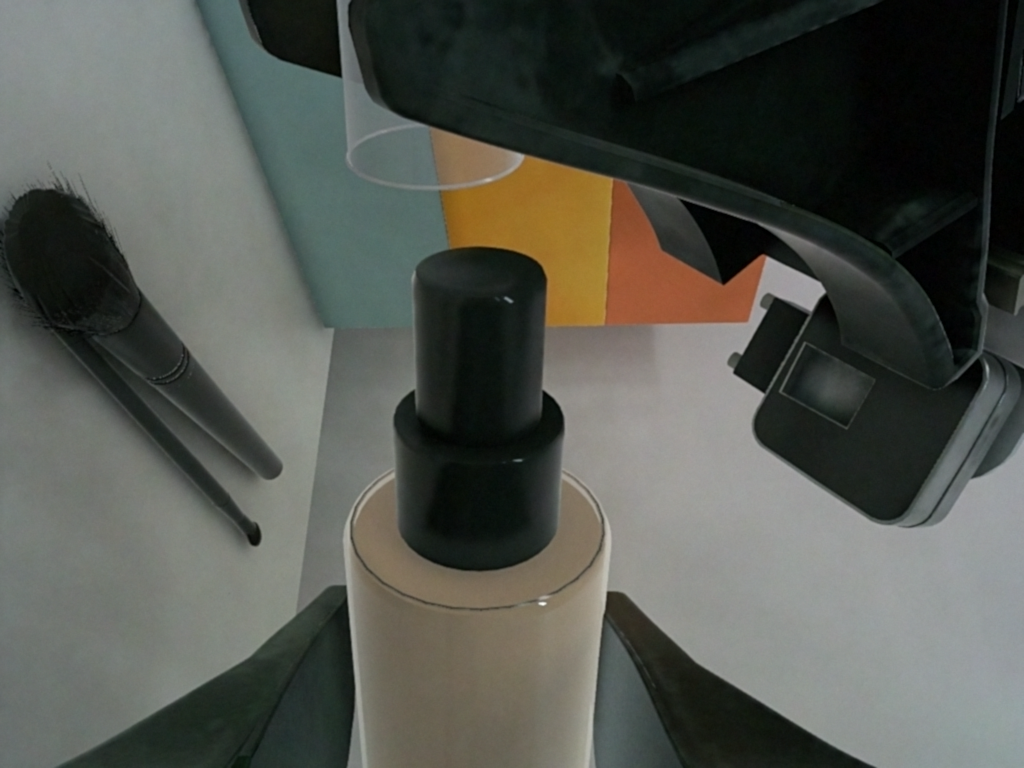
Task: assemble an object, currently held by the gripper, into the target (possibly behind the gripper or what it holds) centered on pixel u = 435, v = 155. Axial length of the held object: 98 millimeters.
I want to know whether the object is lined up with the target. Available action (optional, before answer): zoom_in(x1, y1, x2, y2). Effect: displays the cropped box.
zoom_in(160, 0, 760, 600)
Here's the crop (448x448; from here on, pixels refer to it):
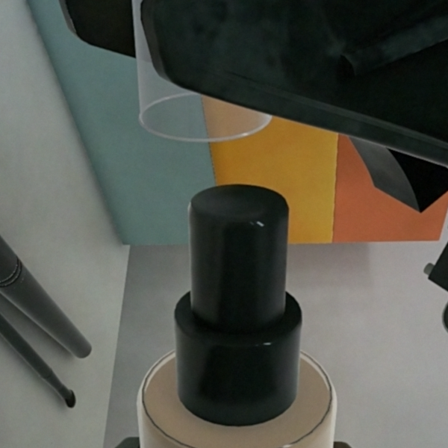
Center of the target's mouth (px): [205, 116]
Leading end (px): [238, 199]
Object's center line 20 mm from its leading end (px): [238, 306]
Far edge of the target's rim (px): [206, 94]
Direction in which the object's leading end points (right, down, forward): [0.02, -0.86, -0.50]
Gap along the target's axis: 8 mm
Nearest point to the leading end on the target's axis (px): [207, 158]
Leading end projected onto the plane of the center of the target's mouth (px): [238, 153]
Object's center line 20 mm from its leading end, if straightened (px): [240, 301]
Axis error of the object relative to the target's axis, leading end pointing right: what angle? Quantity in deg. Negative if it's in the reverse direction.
1
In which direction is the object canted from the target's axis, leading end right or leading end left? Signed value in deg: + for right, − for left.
1
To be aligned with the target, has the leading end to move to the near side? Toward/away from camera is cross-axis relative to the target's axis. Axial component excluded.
No
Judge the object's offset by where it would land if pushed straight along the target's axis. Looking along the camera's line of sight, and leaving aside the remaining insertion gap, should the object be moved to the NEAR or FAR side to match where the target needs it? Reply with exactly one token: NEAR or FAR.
FAR
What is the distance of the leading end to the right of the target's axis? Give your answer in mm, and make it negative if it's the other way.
5
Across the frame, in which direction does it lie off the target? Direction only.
right
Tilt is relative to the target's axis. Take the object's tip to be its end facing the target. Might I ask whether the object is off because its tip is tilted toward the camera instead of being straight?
No
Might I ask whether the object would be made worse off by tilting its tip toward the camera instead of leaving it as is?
No
